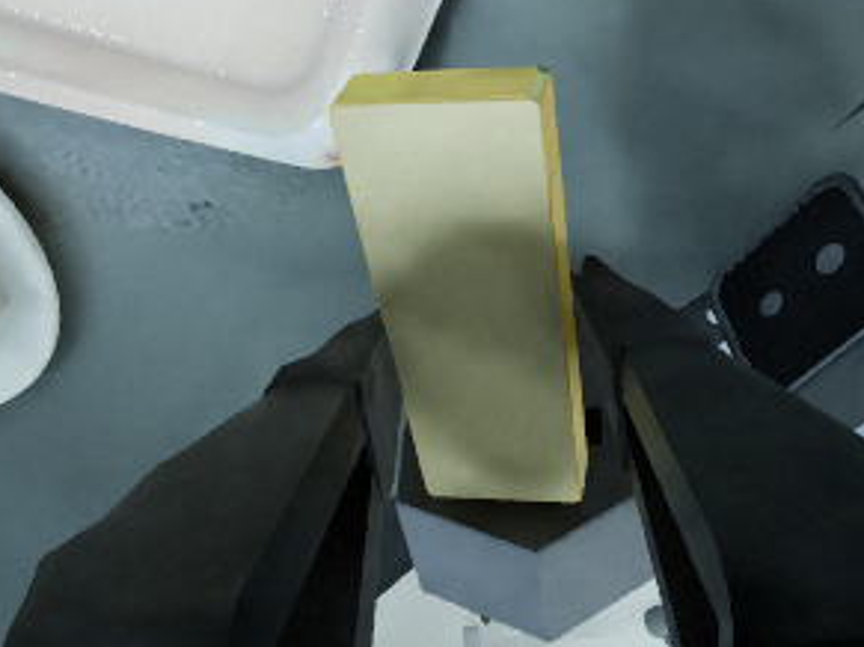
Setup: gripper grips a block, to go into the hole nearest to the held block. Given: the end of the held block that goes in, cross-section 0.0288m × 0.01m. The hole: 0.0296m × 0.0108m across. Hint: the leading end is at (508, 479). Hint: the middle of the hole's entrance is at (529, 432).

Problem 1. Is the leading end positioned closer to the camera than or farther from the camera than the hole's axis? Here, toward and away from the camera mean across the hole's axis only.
closer
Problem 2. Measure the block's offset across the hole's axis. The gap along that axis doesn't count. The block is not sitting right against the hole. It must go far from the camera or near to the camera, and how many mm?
Far from the camera, by 13.8 mm.
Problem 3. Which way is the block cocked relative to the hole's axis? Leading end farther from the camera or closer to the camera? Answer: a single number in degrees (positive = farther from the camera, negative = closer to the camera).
-1
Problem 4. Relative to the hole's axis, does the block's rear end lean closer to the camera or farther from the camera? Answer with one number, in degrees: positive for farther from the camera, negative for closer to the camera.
1
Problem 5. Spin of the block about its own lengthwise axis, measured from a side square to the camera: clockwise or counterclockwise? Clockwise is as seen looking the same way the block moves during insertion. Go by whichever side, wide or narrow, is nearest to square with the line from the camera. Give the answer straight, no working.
clockwise
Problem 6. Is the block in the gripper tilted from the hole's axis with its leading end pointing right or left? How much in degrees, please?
0°
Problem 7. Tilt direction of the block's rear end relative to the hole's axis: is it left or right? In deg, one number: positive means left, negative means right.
0
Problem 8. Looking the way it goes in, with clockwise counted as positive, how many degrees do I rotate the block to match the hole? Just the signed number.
-11
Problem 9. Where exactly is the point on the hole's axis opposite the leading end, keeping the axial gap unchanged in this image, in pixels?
(528, 423)
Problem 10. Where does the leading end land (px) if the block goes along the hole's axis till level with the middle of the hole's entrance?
(510, 488)
